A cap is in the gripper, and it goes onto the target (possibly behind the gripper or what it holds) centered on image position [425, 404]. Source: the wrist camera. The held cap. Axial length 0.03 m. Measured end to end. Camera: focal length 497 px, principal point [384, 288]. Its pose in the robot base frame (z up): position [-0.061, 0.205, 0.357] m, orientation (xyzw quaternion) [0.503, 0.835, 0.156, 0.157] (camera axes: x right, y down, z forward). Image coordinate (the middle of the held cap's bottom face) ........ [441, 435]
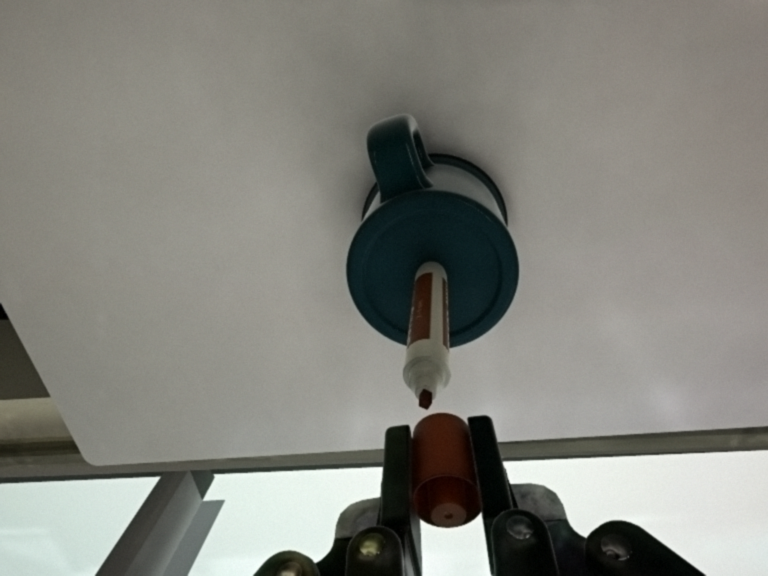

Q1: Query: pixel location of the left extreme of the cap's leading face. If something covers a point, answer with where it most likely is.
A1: [412, 435]

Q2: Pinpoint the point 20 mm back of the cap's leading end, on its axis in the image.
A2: [445, 485]

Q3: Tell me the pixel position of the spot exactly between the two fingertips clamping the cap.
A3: [442, 444]

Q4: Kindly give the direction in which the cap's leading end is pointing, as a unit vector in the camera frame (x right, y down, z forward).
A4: [0.05, -0.40, 0.92]

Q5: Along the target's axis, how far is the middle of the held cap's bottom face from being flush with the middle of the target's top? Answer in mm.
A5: 15.9 mm

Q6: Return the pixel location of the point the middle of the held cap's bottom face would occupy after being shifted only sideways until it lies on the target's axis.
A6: [423, 437]

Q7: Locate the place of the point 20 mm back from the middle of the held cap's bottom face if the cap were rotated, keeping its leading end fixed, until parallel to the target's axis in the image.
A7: [441, 486]

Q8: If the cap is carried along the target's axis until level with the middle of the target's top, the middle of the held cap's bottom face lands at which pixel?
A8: [441, 403]

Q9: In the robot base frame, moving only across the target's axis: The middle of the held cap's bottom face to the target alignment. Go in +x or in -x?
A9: +x

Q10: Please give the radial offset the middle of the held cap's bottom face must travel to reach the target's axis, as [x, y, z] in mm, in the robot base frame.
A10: [3.3, -4.5, 0.0]

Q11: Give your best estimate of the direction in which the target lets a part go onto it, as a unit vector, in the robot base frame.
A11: [0.00, 0.00, -1.00]

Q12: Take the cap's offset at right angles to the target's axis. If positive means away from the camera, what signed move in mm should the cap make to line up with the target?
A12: +0.8 mm

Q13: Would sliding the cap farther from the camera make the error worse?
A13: No

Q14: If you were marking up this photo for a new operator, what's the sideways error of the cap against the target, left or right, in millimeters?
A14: Right, 5.6 mm

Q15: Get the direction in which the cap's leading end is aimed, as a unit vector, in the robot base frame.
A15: [0.05, -0.04, -1.00]

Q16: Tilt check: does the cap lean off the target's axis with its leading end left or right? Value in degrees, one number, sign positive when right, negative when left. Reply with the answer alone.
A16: -3
